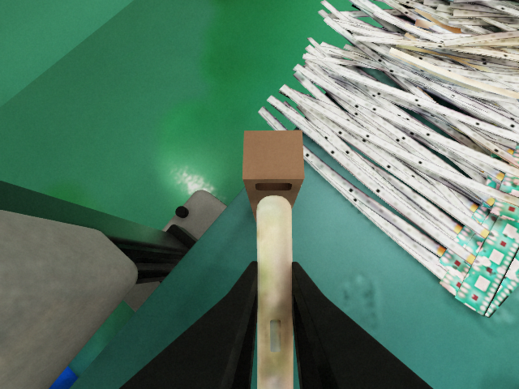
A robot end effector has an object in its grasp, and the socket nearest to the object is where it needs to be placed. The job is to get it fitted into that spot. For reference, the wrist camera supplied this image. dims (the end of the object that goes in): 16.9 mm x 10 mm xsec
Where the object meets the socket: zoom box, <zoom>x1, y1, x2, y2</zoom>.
<zoom>160, 150, 380, 370</zoom>
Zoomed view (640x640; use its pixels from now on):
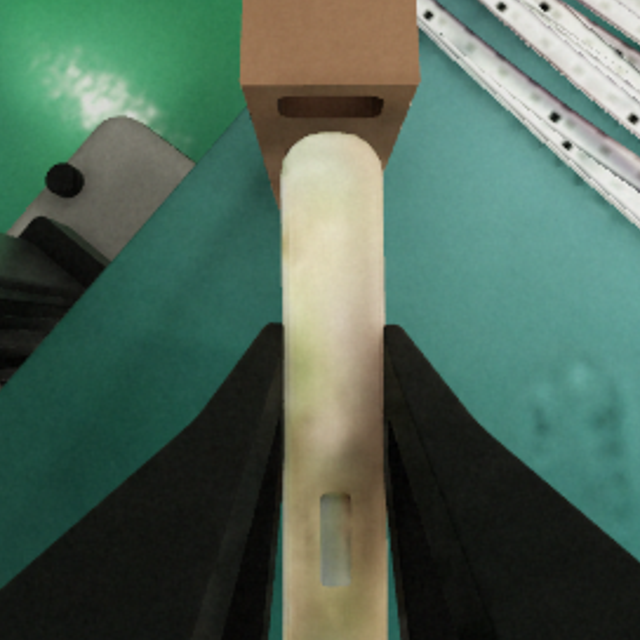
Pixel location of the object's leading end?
(331, 133)
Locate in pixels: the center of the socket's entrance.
(329, 107)
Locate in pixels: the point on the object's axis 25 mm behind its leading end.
(332, 282)
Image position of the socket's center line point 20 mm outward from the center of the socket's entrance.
(330, 218)
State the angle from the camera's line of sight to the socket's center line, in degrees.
71
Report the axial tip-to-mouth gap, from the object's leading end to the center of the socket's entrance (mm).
6.4
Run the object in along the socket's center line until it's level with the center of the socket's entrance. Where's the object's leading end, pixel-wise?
(330, 97)
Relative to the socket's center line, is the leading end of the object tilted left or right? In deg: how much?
0°
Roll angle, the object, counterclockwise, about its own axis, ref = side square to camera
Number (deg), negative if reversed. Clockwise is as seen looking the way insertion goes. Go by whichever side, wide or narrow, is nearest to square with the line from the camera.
-3
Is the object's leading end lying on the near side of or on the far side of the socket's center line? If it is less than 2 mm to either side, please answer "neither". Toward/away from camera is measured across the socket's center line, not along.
near side
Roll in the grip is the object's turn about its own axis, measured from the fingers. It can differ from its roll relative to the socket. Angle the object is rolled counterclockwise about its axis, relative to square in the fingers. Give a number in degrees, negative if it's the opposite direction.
-2
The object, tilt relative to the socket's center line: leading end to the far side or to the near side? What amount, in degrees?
15° to the near side
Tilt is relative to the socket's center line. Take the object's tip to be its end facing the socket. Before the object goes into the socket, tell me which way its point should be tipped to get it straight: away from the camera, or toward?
Away
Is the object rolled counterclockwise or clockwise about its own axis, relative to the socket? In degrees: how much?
2° clockwise
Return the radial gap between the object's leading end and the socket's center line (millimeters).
5.2
